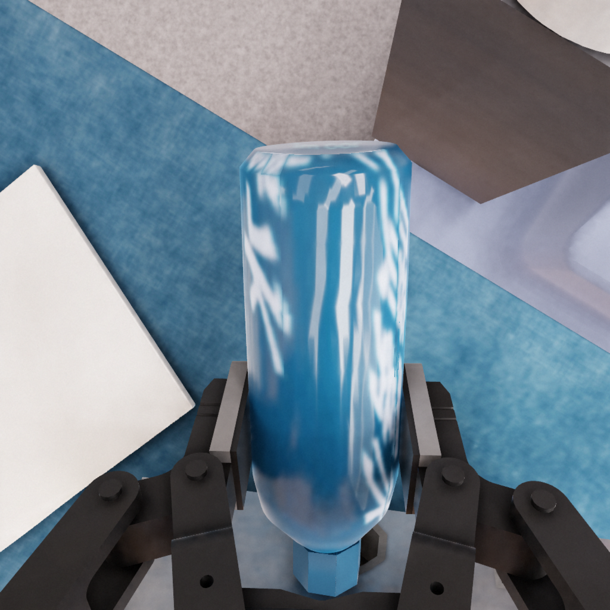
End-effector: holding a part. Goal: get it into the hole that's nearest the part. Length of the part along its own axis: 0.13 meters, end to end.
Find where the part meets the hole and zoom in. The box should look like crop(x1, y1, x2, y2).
crop(220, 270, 560, 610)
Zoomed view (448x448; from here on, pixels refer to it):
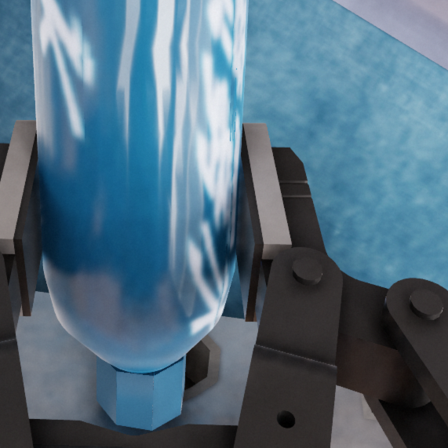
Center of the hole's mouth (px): (166, 357)
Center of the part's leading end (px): (141, 394)
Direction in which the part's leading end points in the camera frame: [0.01, 0.94, 0.35]
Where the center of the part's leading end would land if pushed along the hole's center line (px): (141, 405)

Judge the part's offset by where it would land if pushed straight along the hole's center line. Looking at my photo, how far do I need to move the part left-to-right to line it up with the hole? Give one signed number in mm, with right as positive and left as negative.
+6.2 mm

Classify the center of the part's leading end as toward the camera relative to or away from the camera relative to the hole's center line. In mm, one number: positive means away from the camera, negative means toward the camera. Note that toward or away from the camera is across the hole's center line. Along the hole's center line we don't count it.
-15.5

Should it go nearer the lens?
No

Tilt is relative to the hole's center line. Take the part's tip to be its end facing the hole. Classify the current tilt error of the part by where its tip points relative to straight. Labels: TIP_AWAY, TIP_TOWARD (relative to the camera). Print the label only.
TIP_TOWARD

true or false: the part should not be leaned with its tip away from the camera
false
